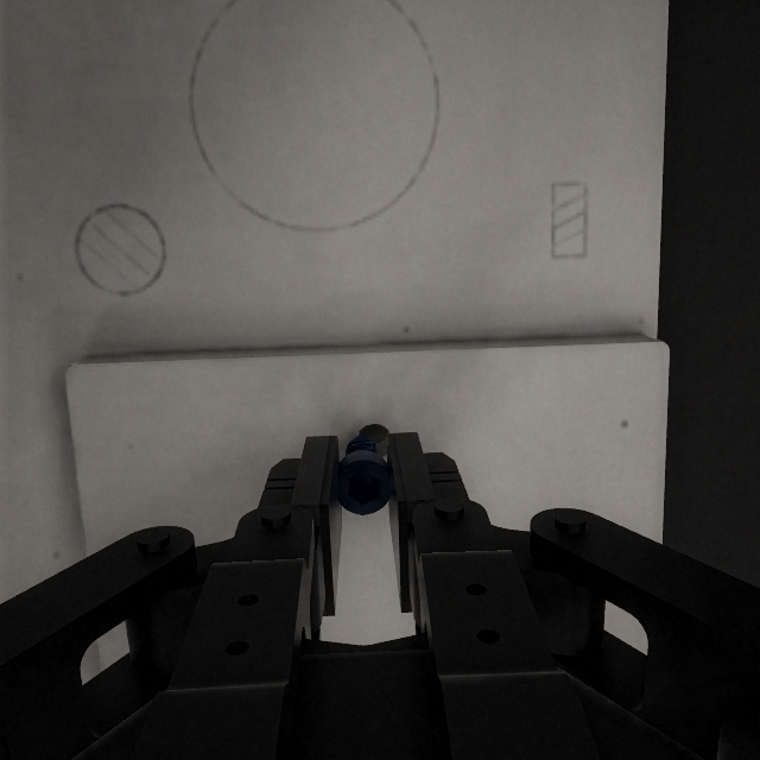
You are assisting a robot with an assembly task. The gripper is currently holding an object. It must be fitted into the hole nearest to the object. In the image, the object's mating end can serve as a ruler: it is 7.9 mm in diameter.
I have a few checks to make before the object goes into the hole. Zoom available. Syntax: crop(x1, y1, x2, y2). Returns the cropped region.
crop(290, 400, 410, 520)
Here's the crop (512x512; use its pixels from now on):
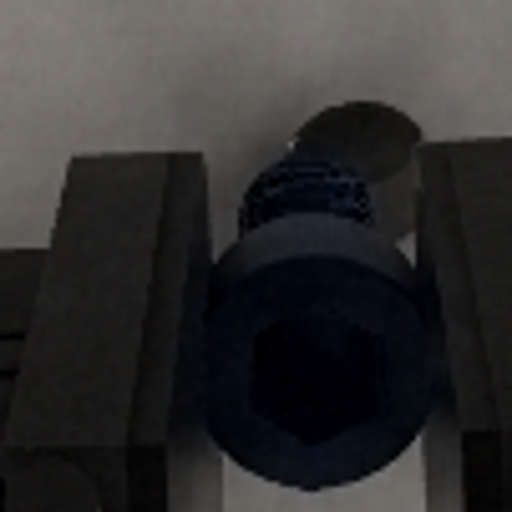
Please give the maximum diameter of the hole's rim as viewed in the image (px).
152 px
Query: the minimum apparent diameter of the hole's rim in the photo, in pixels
146 px
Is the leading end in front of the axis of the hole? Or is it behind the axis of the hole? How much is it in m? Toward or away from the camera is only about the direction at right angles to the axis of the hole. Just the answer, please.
behind, 0.0016 m
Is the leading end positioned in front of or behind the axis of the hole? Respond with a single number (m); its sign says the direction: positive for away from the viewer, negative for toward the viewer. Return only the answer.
0.0016
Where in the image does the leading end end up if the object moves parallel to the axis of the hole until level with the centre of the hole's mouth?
(306, 205)
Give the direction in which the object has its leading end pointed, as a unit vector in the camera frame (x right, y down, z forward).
[-0.04, -0.18, 0.98]
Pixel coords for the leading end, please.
(306, 217)
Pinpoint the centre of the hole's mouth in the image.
(360, 176)
